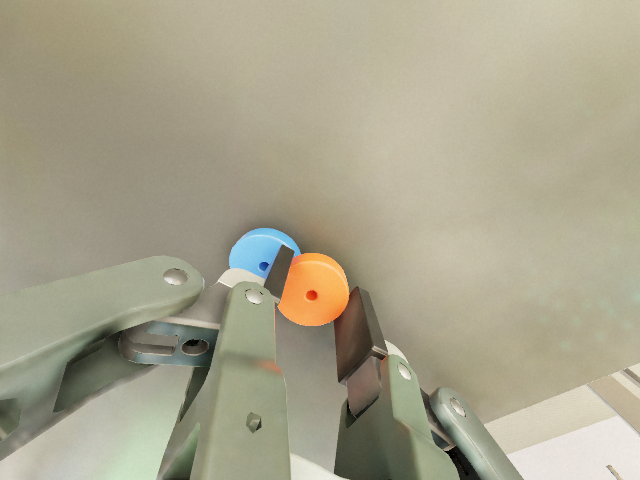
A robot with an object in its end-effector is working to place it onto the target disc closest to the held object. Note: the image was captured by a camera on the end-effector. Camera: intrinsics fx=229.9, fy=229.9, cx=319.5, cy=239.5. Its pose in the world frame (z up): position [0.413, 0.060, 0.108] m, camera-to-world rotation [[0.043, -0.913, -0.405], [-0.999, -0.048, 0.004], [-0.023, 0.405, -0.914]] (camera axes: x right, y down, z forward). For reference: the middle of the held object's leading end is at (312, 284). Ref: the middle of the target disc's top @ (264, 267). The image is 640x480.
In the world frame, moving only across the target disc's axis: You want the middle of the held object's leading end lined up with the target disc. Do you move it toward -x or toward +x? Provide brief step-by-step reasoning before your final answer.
Move to the right ≈ -24.8 mm, along [-0.24, -0.97, 0.00]
Move away from the viewer ≈ -1.4 mm, along [-0.97, 0.24, 0.00]
x: -24.8 × -0.24 + -1.4 × -0.97 = 7.3 mm
Answer: +x
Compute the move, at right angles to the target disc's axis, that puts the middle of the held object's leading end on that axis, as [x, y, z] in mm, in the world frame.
[7.2, 23.8, 0.0]
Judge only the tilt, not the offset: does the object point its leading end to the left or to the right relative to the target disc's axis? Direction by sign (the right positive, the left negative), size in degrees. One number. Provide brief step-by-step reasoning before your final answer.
Leading end at (312, 284)
10 mm back along its center line: (311, 296)
If it were straight, that would be at (310, 297)
The difference has a component of 0.5 px to the right
At about 2.18 px/mm, that's 0.5 / 2.18 = 0.2 mm
Its rear end leans asin(0.2 / 10) = 1° that way, so its leading end points to the left
Answer: -1
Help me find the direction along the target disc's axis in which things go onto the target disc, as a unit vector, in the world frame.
[0.00, 0.00, -1.00]
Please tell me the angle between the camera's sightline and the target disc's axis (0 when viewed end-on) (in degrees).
34
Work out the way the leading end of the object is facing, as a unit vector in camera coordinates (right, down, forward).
[-0.01, -0.36, 0.93]
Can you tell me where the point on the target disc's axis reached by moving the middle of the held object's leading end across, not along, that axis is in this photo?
(263, 269)
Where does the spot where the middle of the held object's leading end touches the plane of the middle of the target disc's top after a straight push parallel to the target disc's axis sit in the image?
(312, 282)
